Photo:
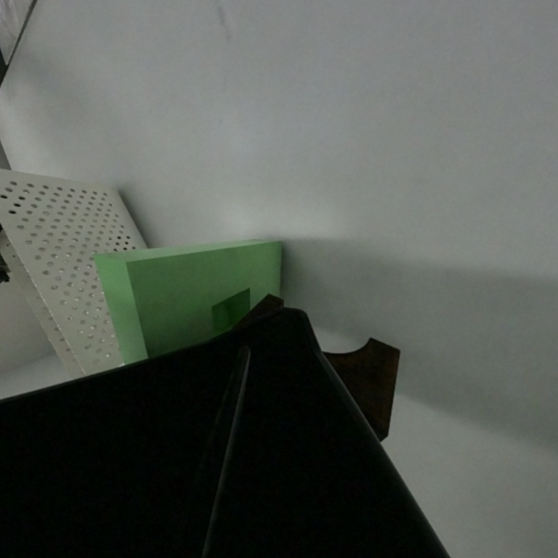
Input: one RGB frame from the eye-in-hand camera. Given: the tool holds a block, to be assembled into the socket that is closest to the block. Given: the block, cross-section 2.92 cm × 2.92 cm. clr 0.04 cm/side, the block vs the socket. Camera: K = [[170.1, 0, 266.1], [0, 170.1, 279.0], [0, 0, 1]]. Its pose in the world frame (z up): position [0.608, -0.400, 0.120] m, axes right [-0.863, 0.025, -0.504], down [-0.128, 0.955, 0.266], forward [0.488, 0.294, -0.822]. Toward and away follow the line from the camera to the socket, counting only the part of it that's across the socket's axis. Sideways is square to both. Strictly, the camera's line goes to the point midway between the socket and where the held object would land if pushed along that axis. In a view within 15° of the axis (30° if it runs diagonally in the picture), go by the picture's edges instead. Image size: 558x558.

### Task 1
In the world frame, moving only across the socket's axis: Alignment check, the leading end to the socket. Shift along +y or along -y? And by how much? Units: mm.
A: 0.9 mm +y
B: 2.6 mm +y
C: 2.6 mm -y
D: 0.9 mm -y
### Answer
C
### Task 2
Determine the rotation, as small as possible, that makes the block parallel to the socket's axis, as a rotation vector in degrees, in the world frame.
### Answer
[0, -6, 7]
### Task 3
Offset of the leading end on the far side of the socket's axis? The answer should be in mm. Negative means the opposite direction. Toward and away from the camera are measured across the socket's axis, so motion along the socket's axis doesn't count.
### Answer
3.7
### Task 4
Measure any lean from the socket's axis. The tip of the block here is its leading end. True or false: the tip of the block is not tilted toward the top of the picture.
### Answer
False
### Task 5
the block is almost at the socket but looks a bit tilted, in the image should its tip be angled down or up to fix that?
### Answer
its tip should be angled down.
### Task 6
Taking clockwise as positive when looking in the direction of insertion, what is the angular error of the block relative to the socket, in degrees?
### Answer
-18°
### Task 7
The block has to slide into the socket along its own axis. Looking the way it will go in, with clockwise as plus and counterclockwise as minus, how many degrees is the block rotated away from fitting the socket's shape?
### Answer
-18°
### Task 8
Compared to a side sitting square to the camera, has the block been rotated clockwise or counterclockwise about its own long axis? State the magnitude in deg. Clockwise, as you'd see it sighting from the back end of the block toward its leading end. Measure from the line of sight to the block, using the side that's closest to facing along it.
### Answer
Clockwise, 28 degrees
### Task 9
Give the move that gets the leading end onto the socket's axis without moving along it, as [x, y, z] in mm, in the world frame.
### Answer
[-0.1, -2.6, 2.7]
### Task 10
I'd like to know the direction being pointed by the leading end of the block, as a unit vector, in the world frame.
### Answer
[0.98, -0.15, -0.11]
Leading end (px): (254, 328)
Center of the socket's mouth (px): (234, 320)
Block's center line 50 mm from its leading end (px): (353, 388)
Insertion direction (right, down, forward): [-0.86, -0.16, 0.48]
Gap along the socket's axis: 11.2 mm
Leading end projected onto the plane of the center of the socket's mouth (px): (237, 322)
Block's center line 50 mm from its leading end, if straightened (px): (359, 366)
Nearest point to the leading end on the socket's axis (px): (251, 326)
